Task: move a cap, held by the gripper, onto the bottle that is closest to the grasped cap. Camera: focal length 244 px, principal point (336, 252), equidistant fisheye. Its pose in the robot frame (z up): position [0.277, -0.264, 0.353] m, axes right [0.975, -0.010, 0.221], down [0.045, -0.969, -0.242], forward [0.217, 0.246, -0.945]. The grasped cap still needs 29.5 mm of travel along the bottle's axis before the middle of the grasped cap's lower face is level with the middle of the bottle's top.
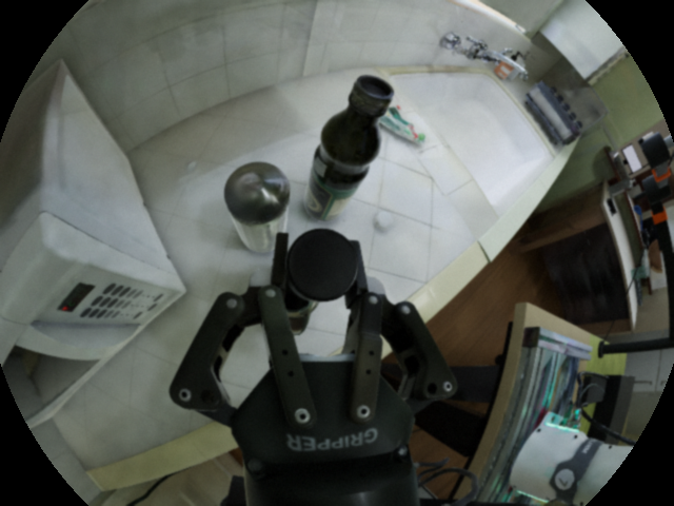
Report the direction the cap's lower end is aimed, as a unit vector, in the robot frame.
[-0.04, 0.06, -1.00]

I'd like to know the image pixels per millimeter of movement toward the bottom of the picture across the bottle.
1.4

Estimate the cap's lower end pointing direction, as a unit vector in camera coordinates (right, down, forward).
[-0.26, 0.18, 0.95]

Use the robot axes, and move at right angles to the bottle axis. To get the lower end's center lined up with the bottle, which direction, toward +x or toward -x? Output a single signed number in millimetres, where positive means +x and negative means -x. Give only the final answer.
-12.7

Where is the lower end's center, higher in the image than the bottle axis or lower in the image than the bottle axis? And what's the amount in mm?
Higher, 9.4 mm

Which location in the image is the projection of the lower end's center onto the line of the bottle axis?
(296, 282)

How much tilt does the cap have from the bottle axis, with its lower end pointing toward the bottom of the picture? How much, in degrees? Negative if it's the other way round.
-4

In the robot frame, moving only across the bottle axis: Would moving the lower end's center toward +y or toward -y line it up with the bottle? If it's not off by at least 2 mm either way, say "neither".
-y

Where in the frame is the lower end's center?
(318, 267)

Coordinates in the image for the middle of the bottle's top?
(293, 288)

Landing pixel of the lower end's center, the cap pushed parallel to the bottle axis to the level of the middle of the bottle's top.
(312, 275)

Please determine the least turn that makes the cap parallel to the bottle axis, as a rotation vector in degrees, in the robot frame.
[-4, -2, 0]

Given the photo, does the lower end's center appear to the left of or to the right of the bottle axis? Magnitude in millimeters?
Right, 12.6 mm

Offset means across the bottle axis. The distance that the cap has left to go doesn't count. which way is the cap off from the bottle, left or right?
right
